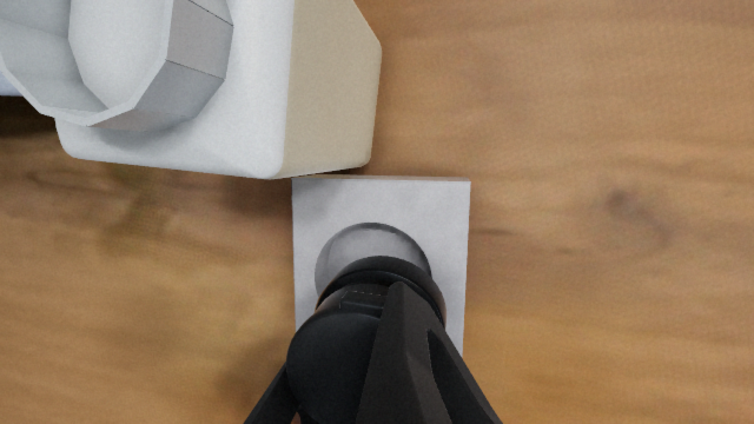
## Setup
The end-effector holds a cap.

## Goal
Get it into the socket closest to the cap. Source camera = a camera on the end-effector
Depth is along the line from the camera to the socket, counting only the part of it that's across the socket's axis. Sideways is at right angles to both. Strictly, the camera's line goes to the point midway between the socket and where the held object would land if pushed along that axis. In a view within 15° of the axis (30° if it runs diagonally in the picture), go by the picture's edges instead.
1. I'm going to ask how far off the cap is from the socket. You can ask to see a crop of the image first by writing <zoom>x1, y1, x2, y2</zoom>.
<zoom>280, 170, 520, 410</zoom>
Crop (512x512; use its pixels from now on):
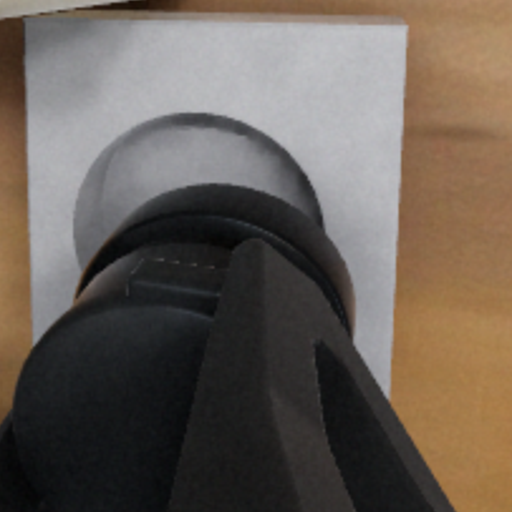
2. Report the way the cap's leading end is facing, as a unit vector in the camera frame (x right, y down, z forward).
[0.19, -0.26, 0.95]
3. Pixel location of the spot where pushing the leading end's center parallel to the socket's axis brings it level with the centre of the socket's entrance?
(230, 284)
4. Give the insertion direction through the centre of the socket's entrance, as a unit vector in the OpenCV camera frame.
[0.21, -0.15, 0.97]
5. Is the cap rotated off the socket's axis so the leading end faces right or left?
left
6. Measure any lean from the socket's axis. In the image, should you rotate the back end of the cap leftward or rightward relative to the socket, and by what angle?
Leftward, 4°
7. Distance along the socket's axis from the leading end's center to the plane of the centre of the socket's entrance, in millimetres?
8 mm
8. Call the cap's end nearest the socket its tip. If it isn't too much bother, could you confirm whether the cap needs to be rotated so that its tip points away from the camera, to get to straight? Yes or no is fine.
Yes
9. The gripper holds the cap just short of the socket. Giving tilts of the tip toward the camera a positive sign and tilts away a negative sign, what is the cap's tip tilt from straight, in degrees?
+5°
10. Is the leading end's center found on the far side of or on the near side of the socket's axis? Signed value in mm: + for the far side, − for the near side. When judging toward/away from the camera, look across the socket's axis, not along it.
5
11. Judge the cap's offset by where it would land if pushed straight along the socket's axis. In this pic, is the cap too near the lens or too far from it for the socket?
Too far
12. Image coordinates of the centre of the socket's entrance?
(194, 236)
